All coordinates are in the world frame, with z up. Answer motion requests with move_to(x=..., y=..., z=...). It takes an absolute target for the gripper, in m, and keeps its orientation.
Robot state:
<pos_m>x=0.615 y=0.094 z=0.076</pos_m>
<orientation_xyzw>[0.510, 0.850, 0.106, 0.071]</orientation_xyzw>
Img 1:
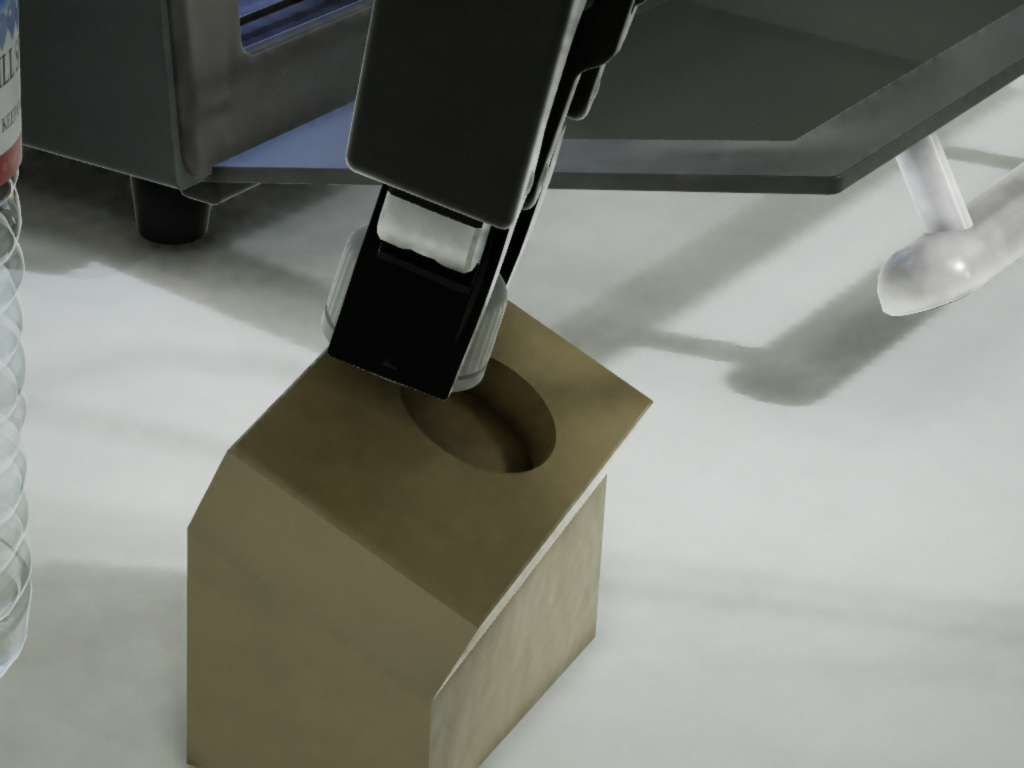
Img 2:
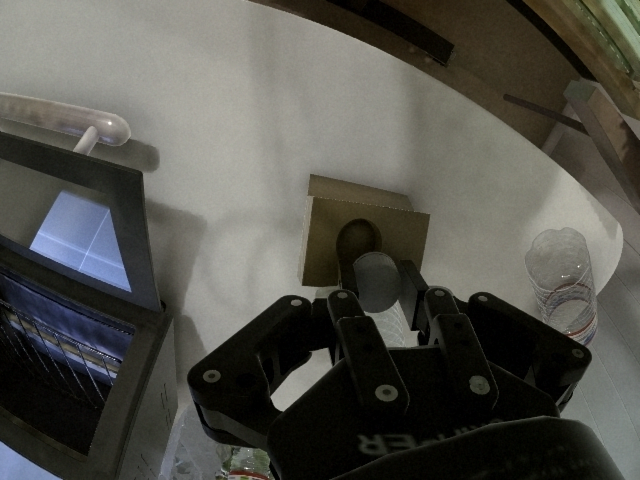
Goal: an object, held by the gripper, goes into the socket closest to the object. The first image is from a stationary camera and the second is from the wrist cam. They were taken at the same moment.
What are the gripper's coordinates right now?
x=0.615 y=0.094 z=0.076
